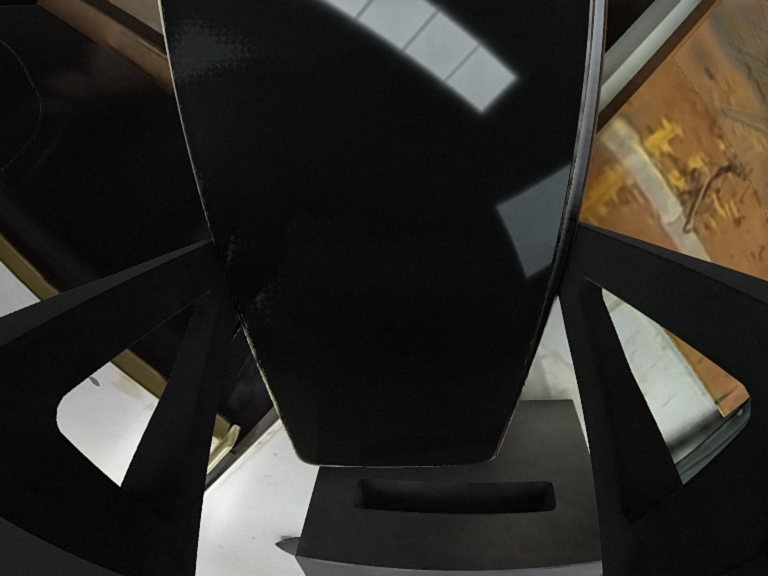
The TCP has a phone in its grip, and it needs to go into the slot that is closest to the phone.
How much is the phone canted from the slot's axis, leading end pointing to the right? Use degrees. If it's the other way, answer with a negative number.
-1

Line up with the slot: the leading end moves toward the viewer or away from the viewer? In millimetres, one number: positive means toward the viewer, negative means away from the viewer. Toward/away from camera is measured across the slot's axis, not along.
13.1

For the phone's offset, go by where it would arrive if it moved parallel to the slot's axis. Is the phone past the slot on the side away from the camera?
Yes

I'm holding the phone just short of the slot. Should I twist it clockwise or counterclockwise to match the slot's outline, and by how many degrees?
Clockwise, 5 degrees.

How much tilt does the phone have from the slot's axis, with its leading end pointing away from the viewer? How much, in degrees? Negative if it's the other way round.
9
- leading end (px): (398, 455)
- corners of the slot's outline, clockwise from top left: (357, 477), (552, 480), (557, 510), (352, 507)
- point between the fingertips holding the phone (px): (393, 250)
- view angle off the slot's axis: 30°
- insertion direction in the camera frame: [0.04, 0.87, 0.50]
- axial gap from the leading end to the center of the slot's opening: 8.0 mm
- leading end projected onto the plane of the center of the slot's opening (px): (398, 466)
